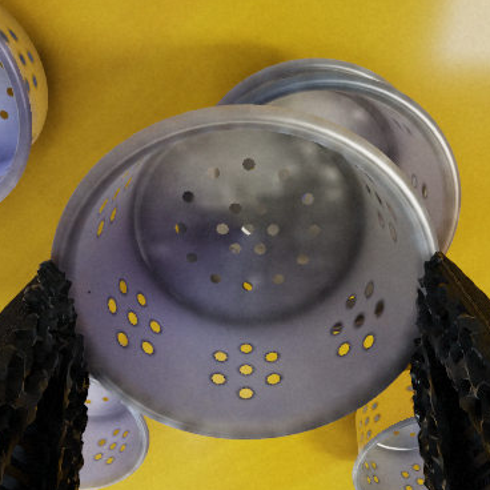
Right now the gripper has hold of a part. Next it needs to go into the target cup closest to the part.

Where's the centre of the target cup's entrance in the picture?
(317, 224)
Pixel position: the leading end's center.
(247, 228)
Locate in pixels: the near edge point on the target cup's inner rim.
(307, 89)
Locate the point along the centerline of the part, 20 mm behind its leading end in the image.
(247, 266)
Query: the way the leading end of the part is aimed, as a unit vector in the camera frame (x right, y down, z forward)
[-0.02, -0.50, 0.87]
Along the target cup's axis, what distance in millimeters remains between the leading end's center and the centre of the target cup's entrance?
3 mm
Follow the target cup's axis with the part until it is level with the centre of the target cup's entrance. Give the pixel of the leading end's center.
(248, 223)
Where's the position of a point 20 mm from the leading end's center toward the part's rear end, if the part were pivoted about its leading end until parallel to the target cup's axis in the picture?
(246, 267)
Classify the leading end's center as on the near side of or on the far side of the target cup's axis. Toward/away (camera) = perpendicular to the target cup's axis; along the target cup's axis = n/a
Near side
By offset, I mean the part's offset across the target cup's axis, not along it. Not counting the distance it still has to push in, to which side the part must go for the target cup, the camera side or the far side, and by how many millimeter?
To the far side, 3 mm.
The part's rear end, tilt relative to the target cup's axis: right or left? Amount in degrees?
1° right
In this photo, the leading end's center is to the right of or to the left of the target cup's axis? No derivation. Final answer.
Left
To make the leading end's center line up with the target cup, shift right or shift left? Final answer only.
Right
